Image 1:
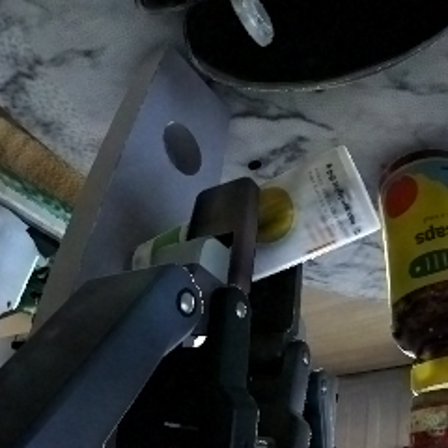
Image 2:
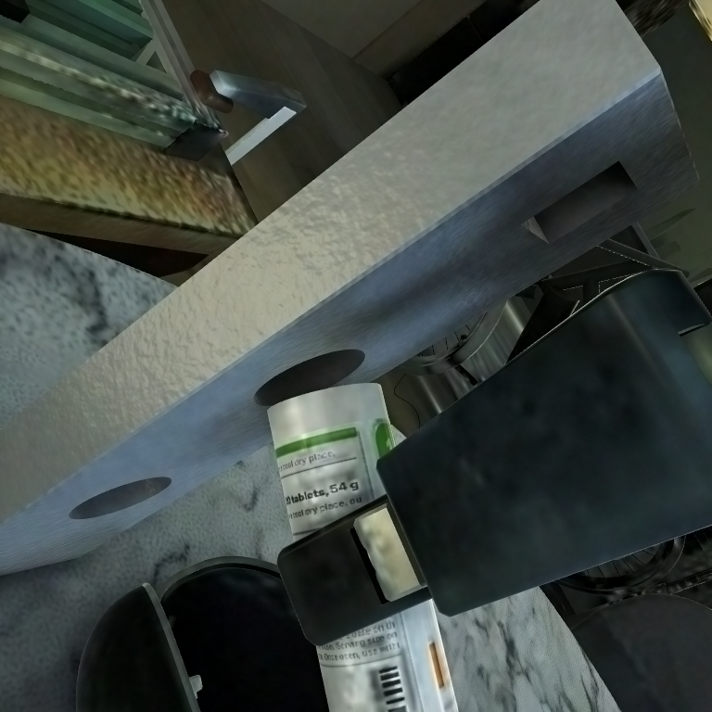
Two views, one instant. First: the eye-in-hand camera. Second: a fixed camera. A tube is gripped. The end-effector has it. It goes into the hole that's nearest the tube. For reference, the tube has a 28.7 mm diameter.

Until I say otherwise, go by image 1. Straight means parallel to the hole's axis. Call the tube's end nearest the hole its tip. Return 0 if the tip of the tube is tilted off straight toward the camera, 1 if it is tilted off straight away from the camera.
0
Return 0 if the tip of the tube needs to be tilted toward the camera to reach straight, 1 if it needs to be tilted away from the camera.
1
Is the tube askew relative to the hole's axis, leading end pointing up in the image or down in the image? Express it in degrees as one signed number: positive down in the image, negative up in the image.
9
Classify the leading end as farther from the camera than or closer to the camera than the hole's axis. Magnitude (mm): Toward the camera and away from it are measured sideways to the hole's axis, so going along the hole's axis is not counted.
Closer, 2 mm
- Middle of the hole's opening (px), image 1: (150, 279)
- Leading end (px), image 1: (158, 277)
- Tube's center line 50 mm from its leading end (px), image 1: (273, 226)
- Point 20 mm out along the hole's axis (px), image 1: (188, 271)
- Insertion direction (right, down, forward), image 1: [-0.78, 0.22, 0.59]
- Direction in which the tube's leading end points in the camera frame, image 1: [-0.80, 0.38, 0.46]
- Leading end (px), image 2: (324, 398)
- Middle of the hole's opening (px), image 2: (310, 378)
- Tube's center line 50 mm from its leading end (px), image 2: (370, 607)
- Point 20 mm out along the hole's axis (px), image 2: (341, 452)
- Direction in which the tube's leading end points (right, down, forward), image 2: [-0.22, -0.95, 0.20]
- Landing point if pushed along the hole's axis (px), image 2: (315, 377)
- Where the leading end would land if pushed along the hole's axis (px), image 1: (147, 279)
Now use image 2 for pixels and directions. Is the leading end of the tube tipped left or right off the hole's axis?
Right
